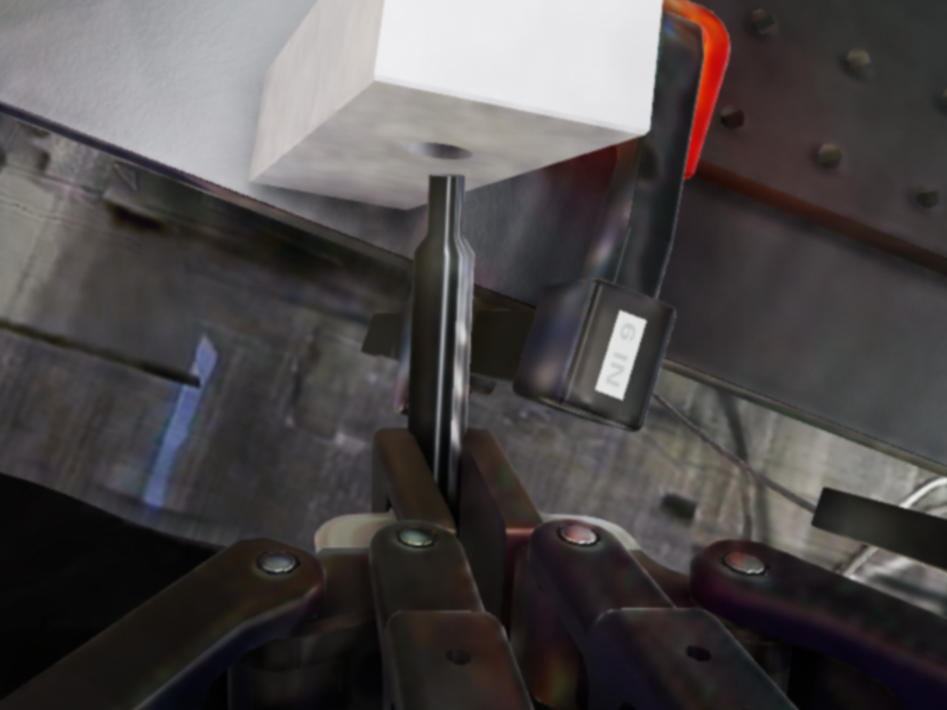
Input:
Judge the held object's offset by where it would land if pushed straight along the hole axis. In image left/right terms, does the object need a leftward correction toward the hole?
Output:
Yes
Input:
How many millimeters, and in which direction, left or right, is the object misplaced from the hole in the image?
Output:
2.0 mm, right
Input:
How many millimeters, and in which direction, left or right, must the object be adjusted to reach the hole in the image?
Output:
2.0 mm, left
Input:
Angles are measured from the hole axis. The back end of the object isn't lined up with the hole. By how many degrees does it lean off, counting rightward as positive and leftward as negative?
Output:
+5°
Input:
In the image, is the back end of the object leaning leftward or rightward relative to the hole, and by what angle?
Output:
Rightward, 5°
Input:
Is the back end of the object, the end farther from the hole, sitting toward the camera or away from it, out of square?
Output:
Away from it
